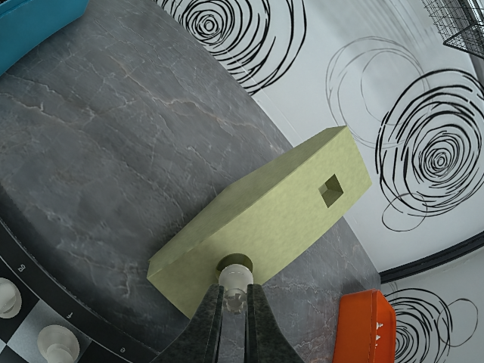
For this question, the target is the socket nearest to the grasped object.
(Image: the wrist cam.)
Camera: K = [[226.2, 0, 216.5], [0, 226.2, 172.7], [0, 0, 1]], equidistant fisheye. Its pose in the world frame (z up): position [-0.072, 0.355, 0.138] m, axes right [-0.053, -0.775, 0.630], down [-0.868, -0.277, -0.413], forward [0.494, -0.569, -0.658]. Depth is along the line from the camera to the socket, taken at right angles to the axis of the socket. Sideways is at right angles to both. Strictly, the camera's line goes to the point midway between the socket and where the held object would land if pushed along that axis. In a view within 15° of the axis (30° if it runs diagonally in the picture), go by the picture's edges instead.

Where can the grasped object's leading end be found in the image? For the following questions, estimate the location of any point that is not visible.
[236, 278]
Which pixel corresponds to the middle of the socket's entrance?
[234, 270]
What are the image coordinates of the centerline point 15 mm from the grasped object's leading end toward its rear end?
[235, 291]
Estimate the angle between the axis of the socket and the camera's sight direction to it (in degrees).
33
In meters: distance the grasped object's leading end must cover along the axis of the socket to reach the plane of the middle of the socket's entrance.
0.0025 m
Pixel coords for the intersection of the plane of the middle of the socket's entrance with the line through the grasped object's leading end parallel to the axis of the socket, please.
[234, 275]
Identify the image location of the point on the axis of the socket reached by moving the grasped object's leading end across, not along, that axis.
[235, 272]
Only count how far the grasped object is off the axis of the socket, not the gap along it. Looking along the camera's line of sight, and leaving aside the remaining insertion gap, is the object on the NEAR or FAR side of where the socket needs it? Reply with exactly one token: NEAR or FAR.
FAR
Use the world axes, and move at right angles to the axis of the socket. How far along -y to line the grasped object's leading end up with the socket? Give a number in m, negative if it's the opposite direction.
-0.0015
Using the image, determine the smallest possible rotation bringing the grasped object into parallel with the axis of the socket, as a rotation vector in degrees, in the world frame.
[13, 1, 10]
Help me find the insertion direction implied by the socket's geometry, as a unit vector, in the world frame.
[0.56, -0.40, -0.72]
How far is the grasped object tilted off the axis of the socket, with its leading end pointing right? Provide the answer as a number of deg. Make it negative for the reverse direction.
12
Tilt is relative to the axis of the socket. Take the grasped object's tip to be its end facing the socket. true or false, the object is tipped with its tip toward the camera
false
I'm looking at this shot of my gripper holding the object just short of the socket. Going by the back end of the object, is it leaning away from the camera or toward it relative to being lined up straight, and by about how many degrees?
Toward the camera, 11°
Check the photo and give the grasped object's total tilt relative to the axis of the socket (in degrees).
16
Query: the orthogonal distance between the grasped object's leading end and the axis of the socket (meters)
0.0037
